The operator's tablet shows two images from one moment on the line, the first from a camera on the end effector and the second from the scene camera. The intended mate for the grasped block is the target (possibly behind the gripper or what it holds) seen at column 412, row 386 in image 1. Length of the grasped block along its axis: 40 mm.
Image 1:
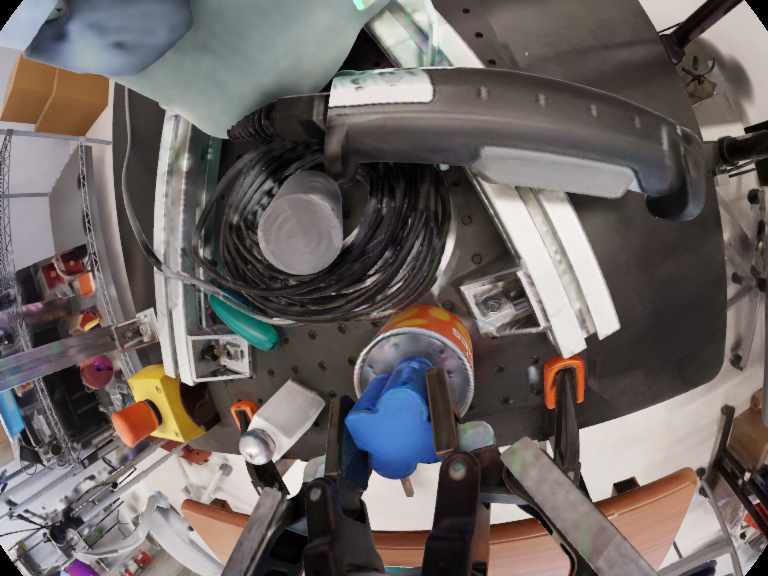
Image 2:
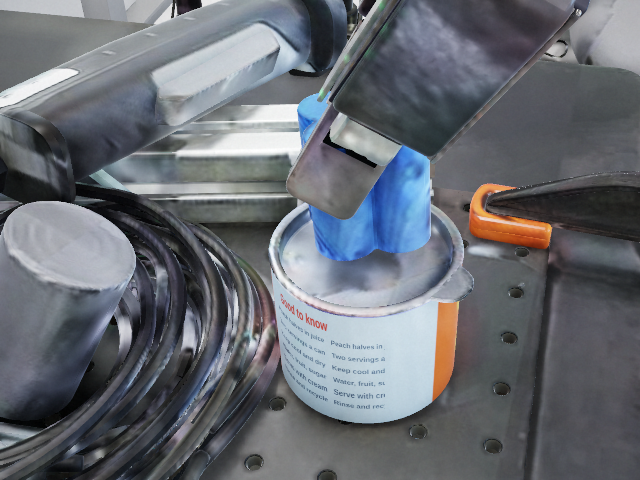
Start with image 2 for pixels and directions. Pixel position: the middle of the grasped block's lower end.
(368, 223)
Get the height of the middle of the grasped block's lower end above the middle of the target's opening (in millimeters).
9.5
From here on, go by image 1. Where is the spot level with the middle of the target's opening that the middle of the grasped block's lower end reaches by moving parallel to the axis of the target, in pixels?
(413, 387)
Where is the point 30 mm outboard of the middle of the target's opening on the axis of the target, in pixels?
(401, 416)
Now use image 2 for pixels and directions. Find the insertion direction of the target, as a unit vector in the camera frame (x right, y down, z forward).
[0.03, 0.77, 0.64]
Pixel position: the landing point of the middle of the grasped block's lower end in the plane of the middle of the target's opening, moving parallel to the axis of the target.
(368, 245)
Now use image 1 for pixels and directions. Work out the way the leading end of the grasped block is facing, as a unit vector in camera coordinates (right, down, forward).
[0.21, -0.09, 0.97]
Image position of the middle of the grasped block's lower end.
(410, 396)
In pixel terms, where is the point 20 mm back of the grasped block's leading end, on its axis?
(404, 414)
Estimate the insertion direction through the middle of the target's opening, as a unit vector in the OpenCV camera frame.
[0.23, -0.17, 0.96]
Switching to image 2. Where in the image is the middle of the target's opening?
(365, 246)
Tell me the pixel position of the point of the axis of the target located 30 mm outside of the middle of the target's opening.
(365, 172)
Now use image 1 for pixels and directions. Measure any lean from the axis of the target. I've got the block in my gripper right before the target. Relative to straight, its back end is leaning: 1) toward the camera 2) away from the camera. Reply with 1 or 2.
1
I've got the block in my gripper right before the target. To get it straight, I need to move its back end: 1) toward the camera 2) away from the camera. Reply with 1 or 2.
2
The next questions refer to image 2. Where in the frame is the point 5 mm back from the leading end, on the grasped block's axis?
(367, 210)
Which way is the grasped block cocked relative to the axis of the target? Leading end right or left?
Right
